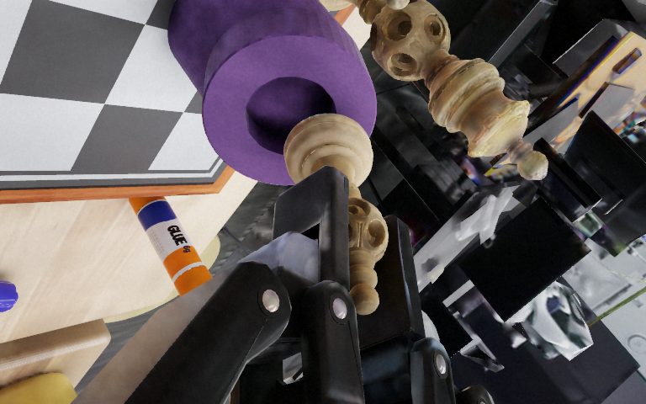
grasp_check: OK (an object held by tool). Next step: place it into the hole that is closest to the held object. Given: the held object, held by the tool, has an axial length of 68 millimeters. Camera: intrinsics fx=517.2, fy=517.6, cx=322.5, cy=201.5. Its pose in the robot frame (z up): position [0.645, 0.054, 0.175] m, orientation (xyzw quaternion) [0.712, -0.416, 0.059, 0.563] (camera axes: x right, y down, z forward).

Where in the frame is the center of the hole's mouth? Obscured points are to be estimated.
(291, 118)
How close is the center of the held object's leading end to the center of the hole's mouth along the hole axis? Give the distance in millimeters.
10.2 mm
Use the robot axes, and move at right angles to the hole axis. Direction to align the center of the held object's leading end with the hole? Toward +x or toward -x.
-x
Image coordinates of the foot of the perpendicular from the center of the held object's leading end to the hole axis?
(293, 135)
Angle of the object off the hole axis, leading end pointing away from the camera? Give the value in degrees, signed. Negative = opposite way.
+1
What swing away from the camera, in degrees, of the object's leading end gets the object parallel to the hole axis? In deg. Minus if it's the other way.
-1
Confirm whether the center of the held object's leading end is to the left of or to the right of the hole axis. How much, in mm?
10.2 mm right
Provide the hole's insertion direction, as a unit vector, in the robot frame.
[0.07, -0.56, -0.83]
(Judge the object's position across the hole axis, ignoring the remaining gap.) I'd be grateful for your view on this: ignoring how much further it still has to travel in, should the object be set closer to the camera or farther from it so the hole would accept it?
closer
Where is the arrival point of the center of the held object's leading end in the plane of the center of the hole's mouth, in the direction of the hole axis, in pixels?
(323, 131)
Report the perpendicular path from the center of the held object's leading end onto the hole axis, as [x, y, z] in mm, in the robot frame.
[-2.7, 10.2, -7.2]
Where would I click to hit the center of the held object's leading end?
(327, 148)
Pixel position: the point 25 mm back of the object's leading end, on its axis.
(337, 194)
